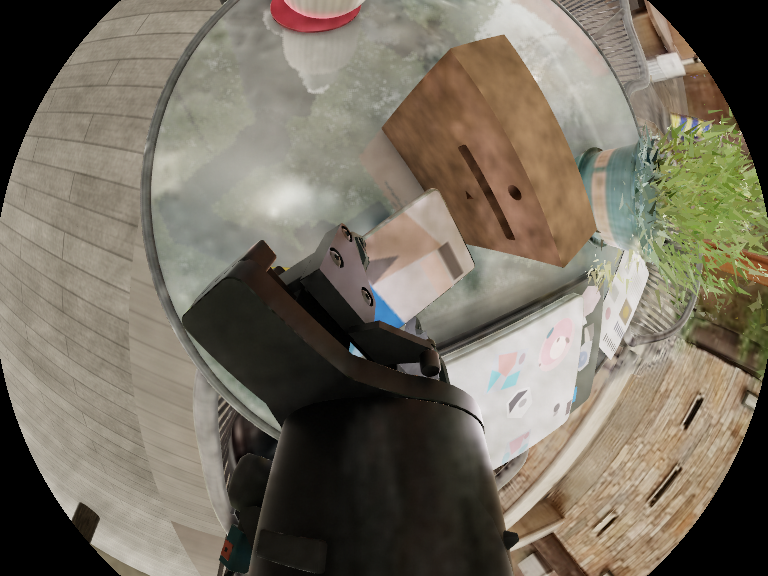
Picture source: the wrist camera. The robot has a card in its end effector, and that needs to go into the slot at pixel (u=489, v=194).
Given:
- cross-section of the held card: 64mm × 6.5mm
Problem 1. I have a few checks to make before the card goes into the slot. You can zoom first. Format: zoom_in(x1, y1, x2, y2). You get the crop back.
zoom_in(340, 80, 610, 350)
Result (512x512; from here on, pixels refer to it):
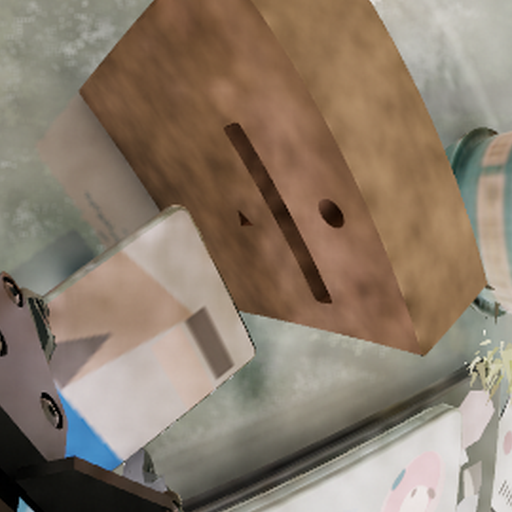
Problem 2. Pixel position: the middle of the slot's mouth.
(282, 216)
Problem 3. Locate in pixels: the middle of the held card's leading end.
(221, 281)
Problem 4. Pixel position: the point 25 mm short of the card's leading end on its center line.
(166, 324)
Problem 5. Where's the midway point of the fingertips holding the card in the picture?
(89, 379)
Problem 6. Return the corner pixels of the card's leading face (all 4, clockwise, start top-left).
(176, 203), (186, 203), (259, 352), (249, 347)
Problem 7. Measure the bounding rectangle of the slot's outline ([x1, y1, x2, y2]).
[222, 121, 334, 304]
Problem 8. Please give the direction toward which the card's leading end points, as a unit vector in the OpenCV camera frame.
[0.79, -0.61, 0.05]
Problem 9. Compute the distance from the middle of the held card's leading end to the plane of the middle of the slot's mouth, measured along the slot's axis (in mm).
22.4
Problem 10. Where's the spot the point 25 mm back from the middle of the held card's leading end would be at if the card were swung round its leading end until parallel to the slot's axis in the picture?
(166, 324)
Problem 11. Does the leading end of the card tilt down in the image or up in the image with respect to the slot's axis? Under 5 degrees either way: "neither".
neither
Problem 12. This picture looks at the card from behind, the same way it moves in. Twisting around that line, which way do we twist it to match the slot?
Counterclockwise.
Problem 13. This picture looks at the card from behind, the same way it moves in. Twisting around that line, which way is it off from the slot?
Clockwise.
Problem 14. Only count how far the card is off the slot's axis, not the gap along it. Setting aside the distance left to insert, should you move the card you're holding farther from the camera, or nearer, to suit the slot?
Nearer
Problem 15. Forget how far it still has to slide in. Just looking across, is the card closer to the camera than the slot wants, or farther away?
farther away
